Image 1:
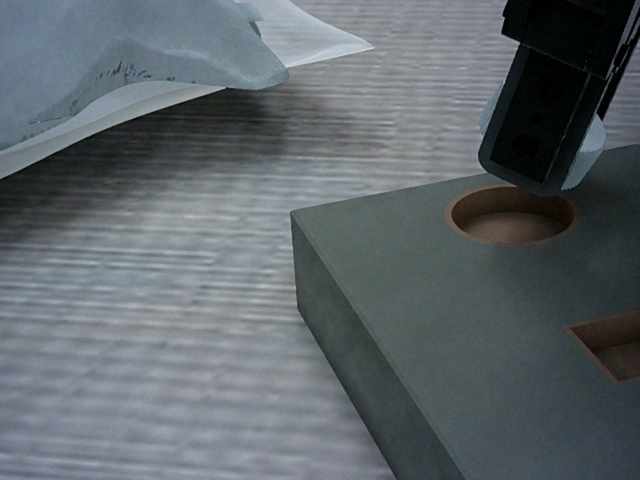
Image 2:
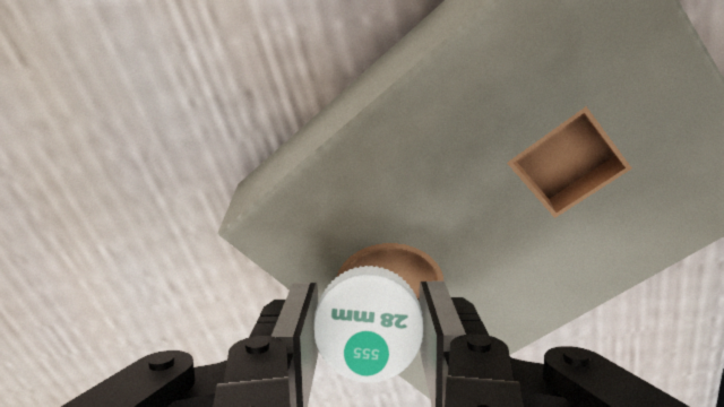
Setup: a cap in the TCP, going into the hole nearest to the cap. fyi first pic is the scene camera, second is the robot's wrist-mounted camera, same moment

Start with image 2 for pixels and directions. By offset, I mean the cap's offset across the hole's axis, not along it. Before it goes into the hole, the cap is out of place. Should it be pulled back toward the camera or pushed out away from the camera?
Pushed out

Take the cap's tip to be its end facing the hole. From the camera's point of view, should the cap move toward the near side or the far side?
Toward the far side.

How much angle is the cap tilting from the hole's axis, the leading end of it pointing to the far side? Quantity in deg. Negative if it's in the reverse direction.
32

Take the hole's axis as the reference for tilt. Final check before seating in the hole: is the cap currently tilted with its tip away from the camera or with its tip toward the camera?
It is tilted with its tip 32° away from the camera.

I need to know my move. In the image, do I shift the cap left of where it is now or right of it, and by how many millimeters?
Right of it, 6.7 mm

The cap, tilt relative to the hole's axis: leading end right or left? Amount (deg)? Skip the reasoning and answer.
1° left
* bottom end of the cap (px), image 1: (530, 146)
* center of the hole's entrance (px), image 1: (512, 213)
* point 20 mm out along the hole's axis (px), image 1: (513, 143)
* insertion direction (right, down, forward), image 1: [0.06, 0.88, 0.48]
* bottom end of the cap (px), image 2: (368, 317)
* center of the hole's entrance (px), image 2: (389, 287)
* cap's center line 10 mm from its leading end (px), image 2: (368, 325)
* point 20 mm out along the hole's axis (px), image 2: (391, 332)
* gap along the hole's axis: 16.5 mm
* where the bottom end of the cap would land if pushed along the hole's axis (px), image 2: (368, 281)
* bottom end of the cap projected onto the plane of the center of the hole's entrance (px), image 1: (529, 203)
